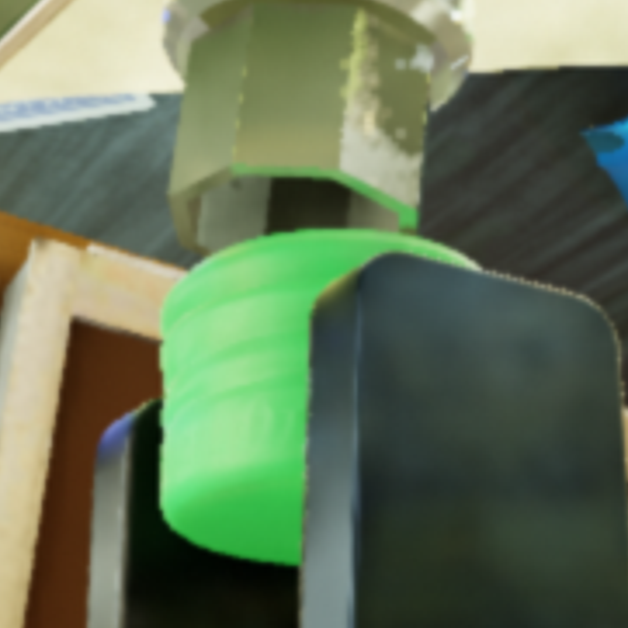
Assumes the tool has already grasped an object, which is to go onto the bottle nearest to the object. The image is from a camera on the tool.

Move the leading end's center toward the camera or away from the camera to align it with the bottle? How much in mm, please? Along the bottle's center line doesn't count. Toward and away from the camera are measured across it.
2.7 mm away

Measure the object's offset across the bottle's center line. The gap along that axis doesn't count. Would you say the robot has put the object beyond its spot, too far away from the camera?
No

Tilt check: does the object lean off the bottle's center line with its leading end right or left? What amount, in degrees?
6.5° left

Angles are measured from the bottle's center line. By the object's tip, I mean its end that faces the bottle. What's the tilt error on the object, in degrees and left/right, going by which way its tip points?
6.5° left

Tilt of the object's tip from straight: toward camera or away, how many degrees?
Toward, 2.5°

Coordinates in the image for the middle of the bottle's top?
[293, 228]

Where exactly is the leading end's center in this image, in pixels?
[332, 293]

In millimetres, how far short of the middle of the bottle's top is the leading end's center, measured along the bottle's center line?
6.6 mm

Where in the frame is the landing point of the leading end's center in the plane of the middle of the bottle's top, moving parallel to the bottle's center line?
[340, 216]
